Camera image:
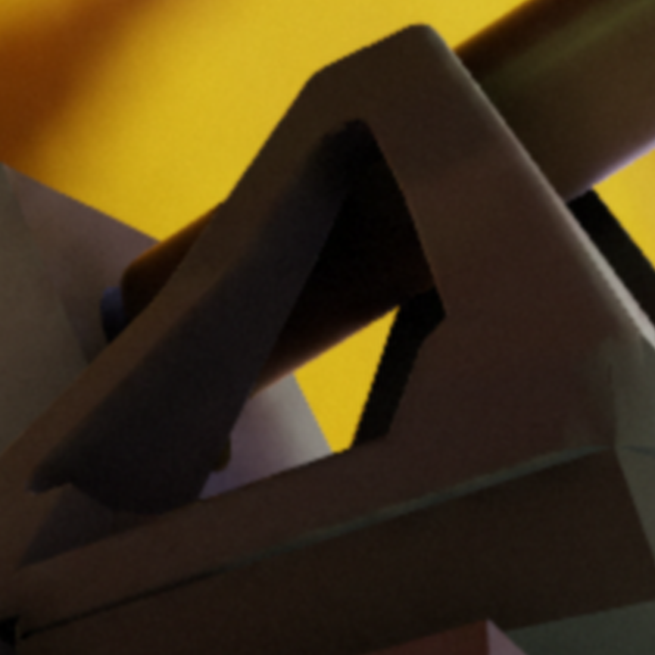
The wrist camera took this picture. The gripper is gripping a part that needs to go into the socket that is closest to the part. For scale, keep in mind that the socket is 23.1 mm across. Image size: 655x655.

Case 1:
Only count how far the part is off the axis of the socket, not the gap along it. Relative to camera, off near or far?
Near

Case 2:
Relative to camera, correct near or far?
Far

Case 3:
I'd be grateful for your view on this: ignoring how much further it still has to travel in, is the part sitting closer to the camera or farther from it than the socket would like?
closer

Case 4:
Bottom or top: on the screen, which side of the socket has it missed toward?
top

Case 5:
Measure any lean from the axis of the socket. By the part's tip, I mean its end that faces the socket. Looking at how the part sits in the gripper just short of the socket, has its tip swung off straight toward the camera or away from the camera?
Its tip has swung 2.0° away from the camera.
